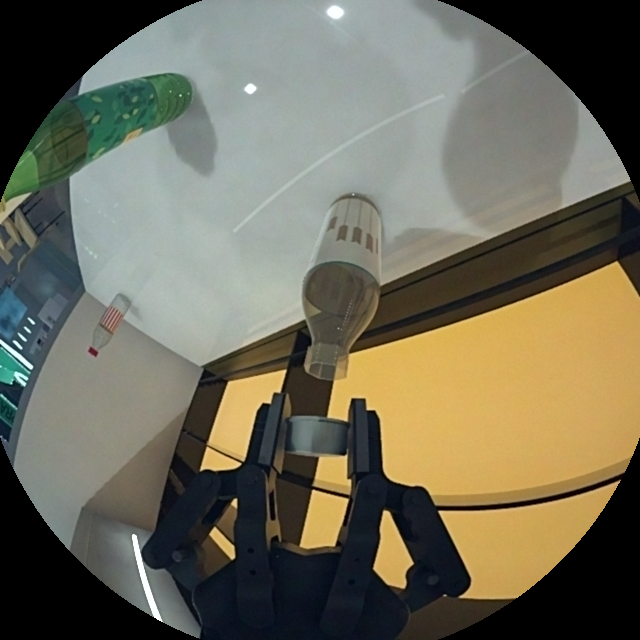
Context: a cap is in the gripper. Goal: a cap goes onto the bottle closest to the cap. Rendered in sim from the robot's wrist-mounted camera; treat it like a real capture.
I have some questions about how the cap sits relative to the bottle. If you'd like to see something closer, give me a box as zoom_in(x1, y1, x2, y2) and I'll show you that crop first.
zoom_in(220, 310, 400, 490)
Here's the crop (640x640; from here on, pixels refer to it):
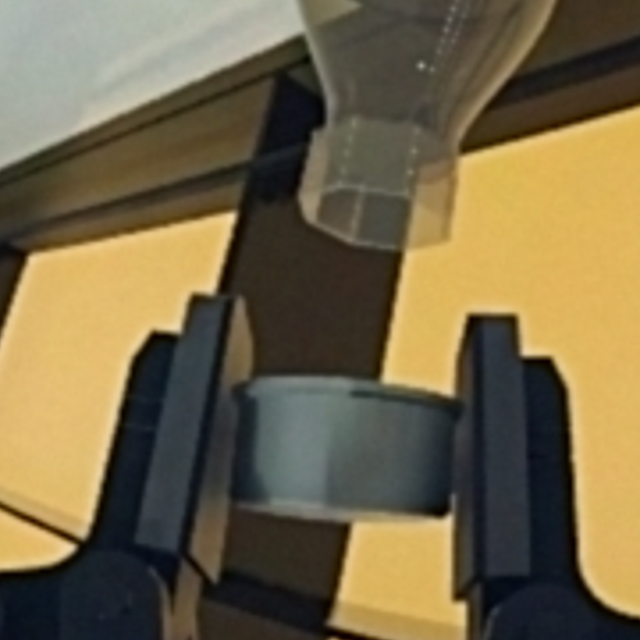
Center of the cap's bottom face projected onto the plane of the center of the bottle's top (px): x=387, y=201
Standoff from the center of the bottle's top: 32.1 mm
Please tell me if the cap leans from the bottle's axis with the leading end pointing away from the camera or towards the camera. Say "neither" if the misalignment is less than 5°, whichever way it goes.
neither
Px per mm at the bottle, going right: 6.1
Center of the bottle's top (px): x=376, y=220
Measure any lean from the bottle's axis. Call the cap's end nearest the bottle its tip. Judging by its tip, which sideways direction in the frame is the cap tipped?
Left
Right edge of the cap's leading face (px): x=464, y=411
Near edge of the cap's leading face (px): x=353, y=379
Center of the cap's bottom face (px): x=347, y=403
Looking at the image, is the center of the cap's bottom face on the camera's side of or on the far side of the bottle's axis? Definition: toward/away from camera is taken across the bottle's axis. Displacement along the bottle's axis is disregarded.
Camera's side
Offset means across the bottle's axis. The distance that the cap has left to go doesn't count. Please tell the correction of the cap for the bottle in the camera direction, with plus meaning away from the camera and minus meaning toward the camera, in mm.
+8.3 mm
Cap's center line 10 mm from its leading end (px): x=342, y=472
